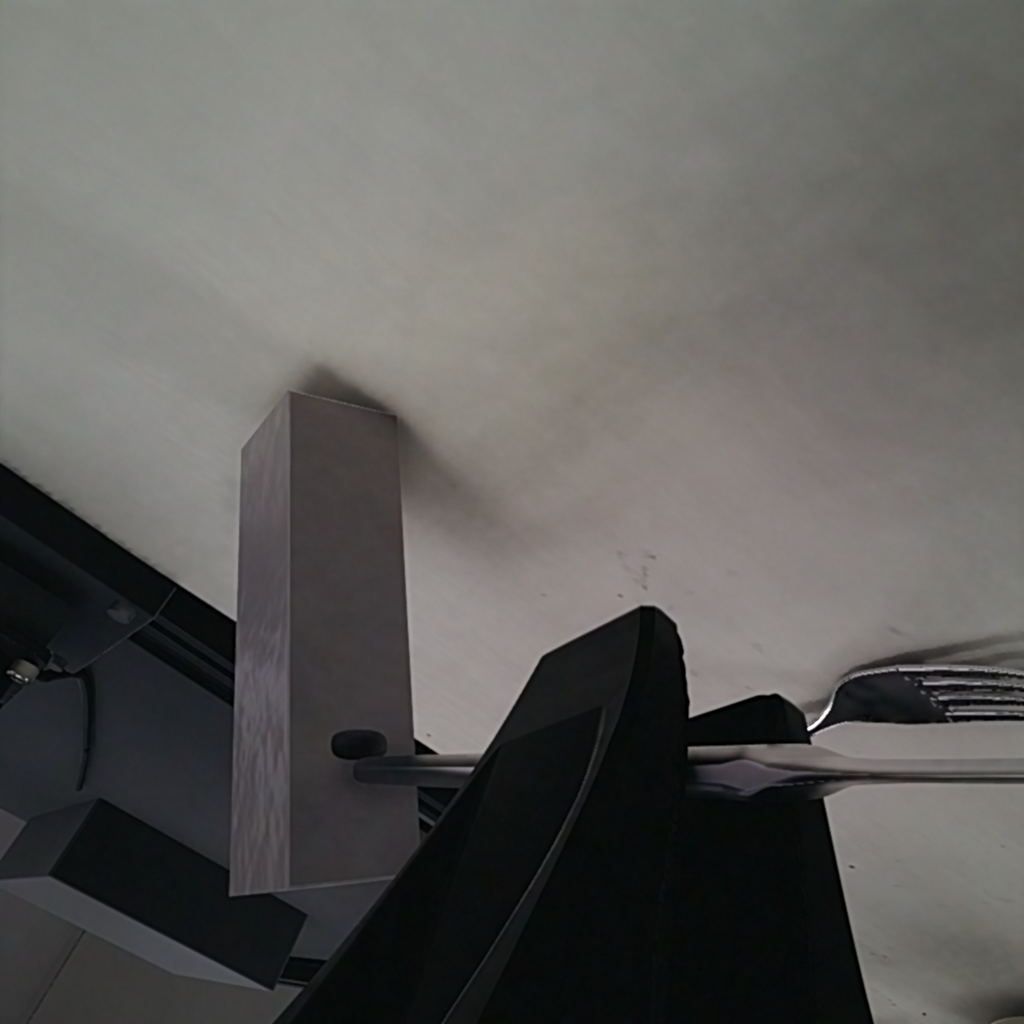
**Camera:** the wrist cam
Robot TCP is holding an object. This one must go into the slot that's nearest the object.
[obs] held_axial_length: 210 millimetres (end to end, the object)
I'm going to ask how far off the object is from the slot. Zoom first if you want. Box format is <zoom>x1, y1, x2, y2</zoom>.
<zoom>260, 680, 470, 890</zoom>
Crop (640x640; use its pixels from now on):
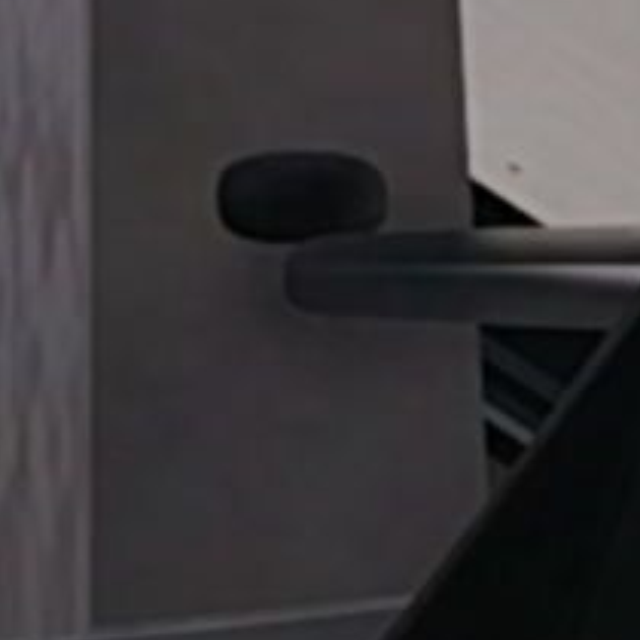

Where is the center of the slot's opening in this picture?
(303, 197)

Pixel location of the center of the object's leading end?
(346, 274)

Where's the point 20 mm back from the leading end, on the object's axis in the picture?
(460, 273)

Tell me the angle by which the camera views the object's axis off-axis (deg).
19

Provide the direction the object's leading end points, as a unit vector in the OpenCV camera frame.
[-0.47, 0.26, 0.84]

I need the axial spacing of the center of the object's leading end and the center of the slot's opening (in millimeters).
4

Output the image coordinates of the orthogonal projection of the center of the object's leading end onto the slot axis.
(330, 186)

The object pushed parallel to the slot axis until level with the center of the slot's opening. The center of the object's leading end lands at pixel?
(318, 283)

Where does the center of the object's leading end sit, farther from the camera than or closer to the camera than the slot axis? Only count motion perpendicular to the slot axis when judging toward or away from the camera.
closer

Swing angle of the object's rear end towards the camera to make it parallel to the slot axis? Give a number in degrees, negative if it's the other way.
-9

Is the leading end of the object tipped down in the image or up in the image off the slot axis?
up

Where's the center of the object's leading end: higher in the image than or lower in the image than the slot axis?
lower

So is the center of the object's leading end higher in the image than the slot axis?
no

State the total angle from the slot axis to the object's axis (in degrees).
11
